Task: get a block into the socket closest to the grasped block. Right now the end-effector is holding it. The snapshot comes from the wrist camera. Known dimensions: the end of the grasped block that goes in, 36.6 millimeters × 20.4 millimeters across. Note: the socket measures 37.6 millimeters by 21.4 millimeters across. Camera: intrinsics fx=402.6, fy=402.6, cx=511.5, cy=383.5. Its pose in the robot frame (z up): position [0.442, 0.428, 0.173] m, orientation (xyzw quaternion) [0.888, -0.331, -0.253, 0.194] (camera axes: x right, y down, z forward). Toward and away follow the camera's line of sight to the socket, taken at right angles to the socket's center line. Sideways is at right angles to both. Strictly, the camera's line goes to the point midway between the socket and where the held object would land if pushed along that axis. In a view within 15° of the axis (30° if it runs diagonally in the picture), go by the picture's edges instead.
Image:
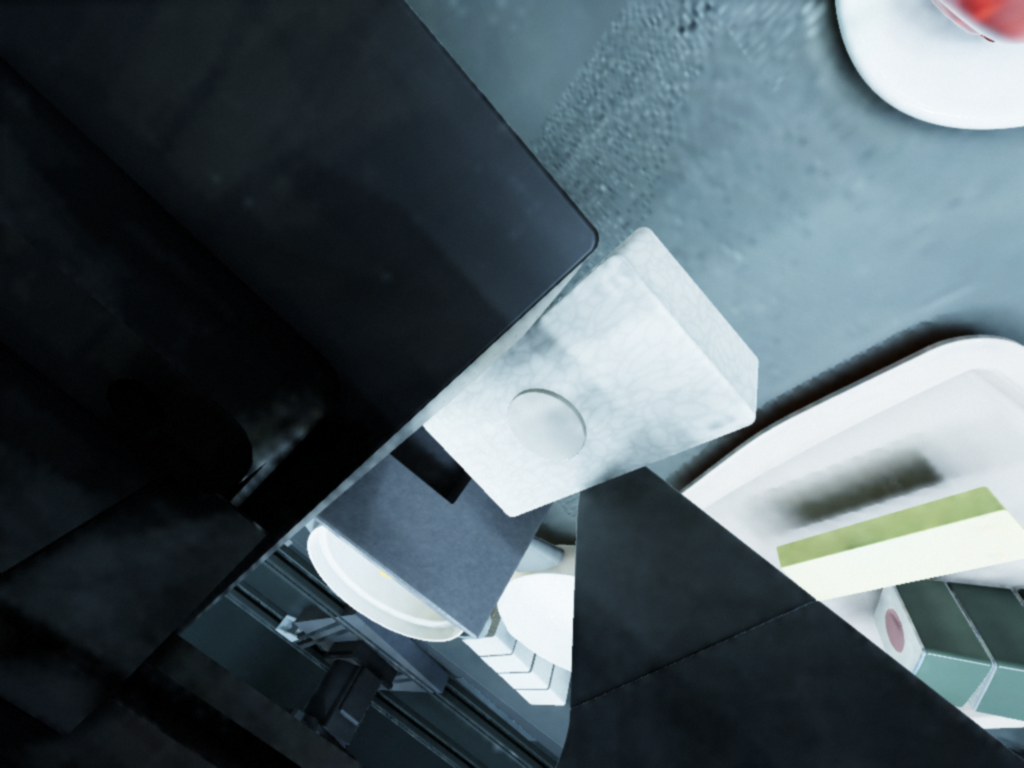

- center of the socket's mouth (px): (430, 448)
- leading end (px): (484, 449)
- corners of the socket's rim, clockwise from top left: (409, 393), (486, 457), (452, 504), (369, 437)
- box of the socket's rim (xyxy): [369, 393, 486, 504]
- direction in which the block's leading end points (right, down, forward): [-0.58, 0.45, 0.68]
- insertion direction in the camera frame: [-0.43, 0.31, 0.85]
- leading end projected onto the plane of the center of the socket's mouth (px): (450, 465)

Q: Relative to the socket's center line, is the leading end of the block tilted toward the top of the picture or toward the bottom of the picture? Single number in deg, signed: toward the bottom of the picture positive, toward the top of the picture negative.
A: +3

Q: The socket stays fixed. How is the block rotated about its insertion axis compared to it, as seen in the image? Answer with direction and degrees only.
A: clockwise 6 degrees

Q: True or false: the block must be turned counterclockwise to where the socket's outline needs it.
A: True

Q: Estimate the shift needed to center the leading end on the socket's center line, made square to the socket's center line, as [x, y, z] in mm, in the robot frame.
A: [-0.7, 9.6, -0.2]

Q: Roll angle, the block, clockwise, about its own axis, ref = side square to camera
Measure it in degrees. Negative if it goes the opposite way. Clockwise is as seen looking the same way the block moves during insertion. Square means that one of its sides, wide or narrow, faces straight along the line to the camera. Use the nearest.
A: -15

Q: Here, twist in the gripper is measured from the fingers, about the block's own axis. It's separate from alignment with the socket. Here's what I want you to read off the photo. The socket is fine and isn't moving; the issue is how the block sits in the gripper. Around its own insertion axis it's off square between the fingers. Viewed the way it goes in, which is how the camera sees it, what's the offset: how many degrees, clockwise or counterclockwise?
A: 5 degrees clockwise

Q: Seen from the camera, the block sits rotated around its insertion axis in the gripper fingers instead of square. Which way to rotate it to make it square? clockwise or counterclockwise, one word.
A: counterclockwise

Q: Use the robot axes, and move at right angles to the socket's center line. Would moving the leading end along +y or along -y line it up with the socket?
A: +y

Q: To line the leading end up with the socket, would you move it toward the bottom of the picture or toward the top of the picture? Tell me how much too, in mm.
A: up, 9 mm

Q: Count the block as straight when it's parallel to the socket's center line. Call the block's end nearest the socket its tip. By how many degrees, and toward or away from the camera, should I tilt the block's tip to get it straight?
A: 15 degrees, away from the camera.

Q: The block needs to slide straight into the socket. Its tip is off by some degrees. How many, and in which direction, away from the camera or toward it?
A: 15 degrees, toward the camera.

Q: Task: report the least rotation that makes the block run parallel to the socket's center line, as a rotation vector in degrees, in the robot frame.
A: [0, -15, 3]

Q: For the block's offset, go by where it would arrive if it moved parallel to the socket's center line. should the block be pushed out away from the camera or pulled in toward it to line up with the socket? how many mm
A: pulled in toward the camera, 3 mm
